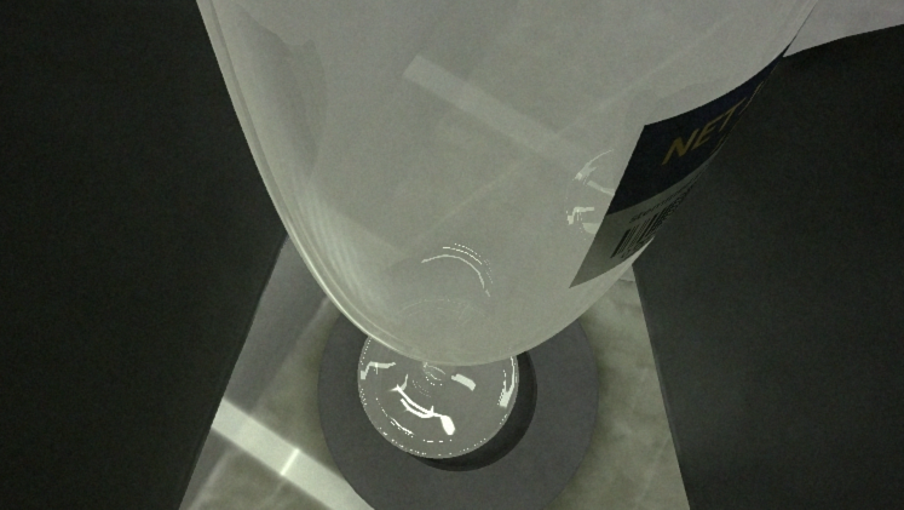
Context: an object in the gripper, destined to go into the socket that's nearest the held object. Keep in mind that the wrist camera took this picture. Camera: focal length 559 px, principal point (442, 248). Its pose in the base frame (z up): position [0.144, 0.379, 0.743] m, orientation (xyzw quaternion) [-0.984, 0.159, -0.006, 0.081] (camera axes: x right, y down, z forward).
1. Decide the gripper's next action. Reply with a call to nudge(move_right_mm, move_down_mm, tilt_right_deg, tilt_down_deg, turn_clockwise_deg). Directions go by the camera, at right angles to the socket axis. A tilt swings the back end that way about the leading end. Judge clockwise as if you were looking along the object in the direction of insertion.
nudge(8.0, 6.6, -3, 14, 0)

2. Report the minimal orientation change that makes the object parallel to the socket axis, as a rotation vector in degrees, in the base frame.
[12, -7, 0]

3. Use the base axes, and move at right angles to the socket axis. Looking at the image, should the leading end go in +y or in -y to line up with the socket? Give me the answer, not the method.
-y

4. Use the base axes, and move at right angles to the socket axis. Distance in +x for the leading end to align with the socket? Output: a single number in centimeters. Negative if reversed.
0.55

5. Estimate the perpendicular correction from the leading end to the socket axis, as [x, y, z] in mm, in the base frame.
[5.5, -8.8, 0.0]
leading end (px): (438, 373)
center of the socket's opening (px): (457, 387)
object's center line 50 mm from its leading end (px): (442, 345)
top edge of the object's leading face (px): (438, 296)
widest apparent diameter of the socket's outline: 164 px
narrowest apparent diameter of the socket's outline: 158 px
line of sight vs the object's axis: 11°
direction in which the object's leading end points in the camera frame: [-0.03, 0.39, 0.92]
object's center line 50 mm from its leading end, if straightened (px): (435, 382)
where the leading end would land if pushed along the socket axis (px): (438, 371)
